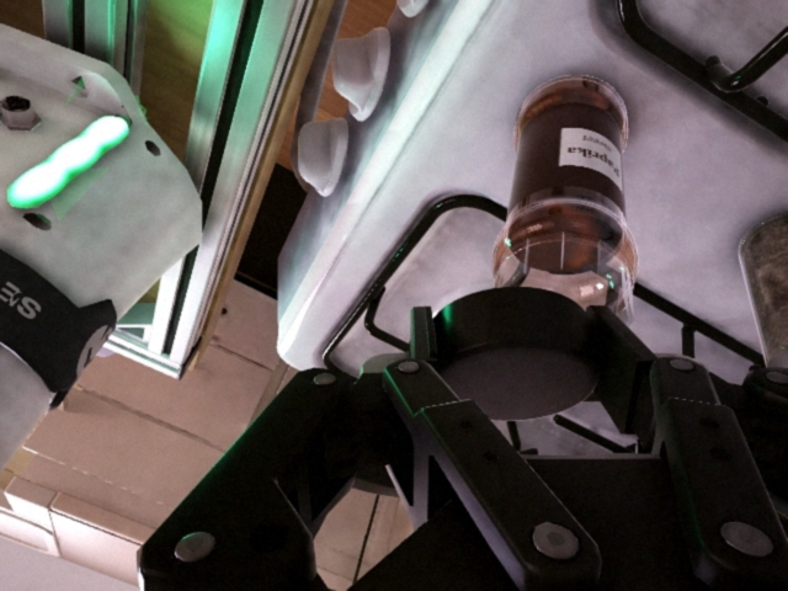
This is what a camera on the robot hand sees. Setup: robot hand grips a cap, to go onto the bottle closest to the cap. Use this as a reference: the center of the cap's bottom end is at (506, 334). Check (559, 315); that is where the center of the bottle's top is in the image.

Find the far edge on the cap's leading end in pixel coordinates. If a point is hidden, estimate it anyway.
(504, 372)
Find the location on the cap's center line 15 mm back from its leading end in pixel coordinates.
(510, 376)
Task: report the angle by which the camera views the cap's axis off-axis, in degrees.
58°
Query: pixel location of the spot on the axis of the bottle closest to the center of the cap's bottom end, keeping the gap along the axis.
(558, 341)
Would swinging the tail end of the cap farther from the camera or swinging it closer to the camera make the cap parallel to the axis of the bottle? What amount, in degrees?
Closer, 6°
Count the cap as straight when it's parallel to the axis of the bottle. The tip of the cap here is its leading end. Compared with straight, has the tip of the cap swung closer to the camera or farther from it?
closer
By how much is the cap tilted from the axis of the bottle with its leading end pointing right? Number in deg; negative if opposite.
-10
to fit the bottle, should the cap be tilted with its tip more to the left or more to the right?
right
